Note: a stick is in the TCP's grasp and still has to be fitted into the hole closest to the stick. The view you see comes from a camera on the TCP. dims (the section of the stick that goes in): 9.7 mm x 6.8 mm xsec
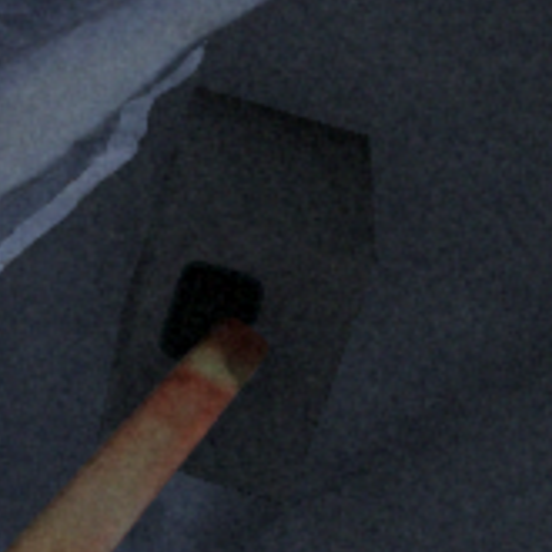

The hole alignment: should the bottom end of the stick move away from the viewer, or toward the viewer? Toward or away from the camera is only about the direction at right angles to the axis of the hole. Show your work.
Leading end at (239, 342), hole at (210, 317)
Gap along the axis ≈ 3.4 mm
Pushed straight in, it lands at (239, 331)
Its miss has a component of 10.6 px away from the viewer
Scale that way ≈ 7.73 px/mm
Offset = 10.6 / 7.73 = 1.4 mm
Answer: toward

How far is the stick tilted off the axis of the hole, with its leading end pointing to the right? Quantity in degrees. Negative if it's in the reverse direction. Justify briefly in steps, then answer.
Leading end at (239, 342)
50 mm back along its center line: (119, 484)
If it were straight, that would be at (223, 543)
The difference has a component of 109.1 px to the left
At about 10.38 px/mm, that's 109.1 / 10.38 = 10.5 mm
Its back end leans asin(10.5 / 50) = 12° that way, so its leading end points to the right
Answer: 12

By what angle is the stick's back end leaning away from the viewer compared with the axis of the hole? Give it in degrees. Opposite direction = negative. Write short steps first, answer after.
Leading end at (239, 342)
50 mm back along its center line: (119, 484)
If it were straight, that would be at (223, 543)
The difference has a component of 39.7 px toward the viewer
At about 9.02 px/mm, that's 39.7 / 9.02 = 4.4 mm
Its back end leans asin(4.4 / 50) = 5° that way, so its leading end points away from the viewer
Answer: -5

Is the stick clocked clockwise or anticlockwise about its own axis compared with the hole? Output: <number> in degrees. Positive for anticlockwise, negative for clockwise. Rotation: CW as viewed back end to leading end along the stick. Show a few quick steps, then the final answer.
Across its leading end, its midline runs from (215, 325) to (263, 360)
Matched to the hole, that would run from (211, 331) to (266, 353)
So it's rolled about 16° clockwise
Answer: -16

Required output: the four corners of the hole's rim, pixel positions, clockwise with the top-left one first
(188, 262), (263, 285), (232, 371), (159, 349)

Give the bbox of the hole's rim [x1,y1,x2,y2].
[159, 262, 263, 371]

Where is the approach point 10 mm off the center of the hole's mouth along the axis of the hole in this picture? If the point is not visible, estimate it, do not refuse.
(207, 351)
